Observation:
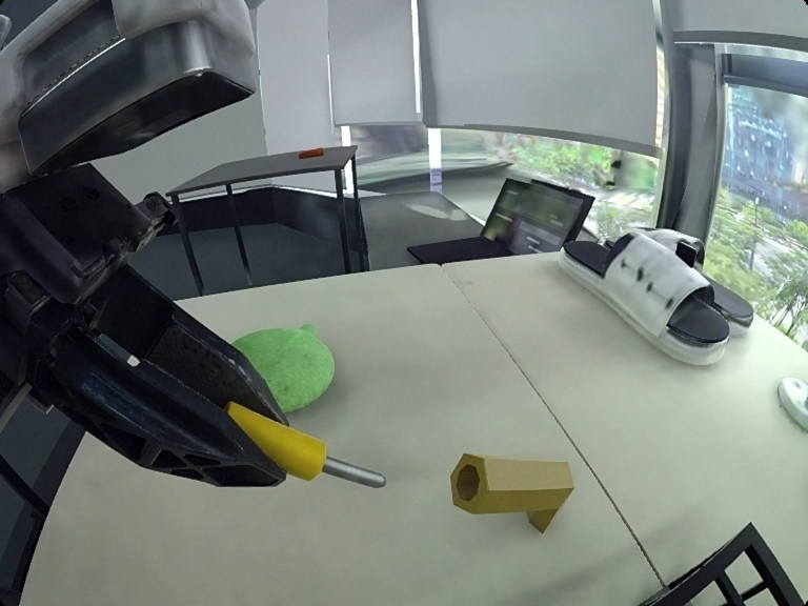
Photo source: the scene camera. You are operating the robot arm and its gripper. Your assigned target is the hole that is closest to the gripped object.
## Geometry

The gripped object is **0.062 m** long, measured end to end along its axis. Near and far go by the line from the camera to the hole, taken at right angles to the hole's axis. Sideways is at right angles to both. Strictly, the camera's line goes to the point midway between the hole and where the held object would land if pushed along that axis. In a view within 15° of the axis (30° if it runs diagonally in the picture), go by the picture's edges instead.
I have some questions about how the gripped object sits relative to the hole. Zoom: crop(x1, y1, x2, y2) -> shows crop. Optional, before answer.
crop(230, 270, 550, 590)
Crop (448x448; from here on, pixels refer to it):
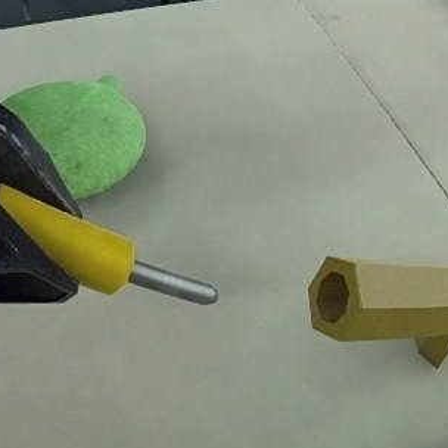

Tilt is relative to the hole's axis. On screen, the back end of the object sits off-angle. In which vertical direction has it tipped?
Up

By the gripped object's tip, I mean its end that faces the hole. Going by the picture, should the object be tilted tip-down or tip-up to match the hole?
tip-up

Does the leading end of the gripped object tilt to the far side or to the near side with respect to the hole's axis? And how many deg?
11° to the far side

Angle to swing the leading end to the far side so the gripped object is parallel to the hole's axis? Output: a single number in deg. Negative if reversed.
-11

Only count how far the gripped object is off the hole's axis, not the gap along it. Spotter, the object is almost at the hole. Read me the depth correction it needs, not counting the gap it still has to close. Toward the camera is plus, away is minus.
+4 mm

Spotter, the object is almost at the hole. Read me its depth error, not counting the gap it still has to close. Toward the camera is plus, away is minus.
-4 mm
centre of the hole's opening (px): [332, 297]
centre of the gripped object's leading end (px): [214, 297]
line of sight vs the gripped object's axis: 56°
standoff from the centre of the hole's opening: 35 mm
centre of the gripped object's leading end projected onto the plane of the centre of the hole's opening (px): [323, 305]
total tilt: 14°
